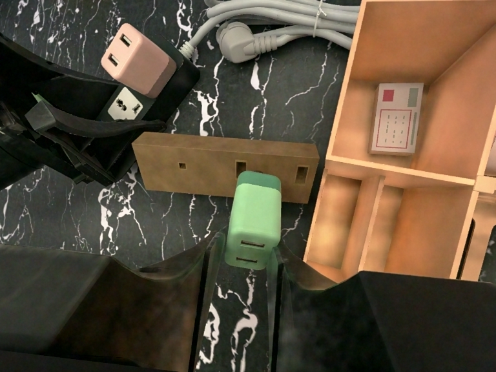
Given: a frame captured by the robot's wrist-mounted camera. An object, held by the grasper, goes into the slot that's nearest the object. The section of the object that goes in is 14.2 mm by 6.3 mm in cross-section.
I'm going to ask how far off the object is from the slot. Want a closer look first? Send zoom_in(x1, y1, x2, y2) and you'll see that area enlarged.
zoom_in(210, 150, 320, 260)
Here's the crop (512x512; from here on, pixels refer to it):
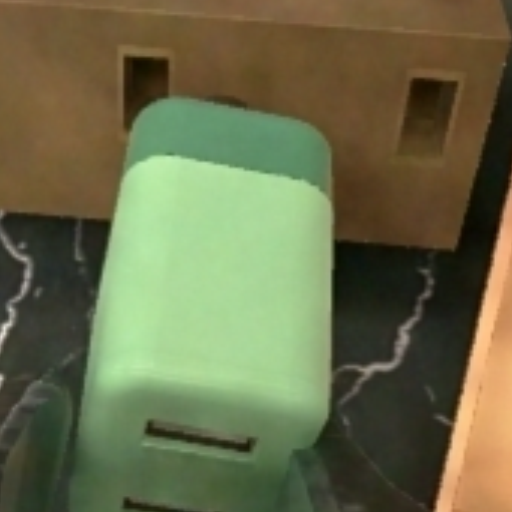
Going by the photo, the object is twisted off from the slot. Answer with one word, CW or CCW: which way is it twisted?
CW
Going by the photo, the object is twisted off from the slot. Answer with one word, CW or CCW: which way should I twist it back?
CCW
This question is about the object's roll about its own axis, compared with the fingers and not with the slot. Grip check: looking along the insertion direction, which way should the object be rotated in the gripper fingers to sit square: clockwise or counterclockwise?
Counterclockwise
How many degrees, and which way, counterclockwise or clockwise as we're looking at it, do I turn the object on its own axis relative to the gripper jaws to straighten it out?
9 degrees counterclockwise
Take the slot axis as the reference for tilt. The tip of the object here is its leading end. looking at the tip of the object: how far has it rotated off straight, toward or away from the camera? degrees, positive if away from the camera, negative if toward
-7°
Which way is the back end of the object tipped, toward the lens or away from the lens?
Away from the lens
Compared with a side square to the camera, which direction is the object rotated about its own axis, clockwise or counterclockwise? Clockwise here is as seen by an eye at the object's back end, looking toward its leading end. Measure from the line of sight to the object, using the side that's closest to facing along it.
clockwise
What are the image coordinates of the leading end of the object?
[218, 128]
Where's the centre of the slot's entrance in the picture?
[145, 96]
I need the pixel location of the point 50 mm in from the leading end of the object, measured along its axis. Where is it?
[193, 399]
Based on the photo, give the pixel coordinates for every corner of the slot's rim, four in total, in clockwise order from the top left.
[123, 54], [169, 58], [166, 136], [123, 133]
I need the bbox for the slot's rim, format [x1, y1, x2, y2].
[123, 54, 169, 136]
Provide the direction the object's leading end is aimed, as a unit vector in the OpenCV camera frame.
[0.09, -0.70, 0.71]
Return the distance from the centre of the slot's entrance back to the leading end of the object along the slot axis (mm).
4 mm
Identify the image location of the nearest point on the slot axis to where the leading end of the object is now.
[142, 110]
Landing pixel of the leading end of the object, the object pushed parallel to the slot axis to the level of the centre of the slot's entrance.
[219, 113]
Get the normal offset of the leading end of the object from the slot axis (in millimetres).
12 mm
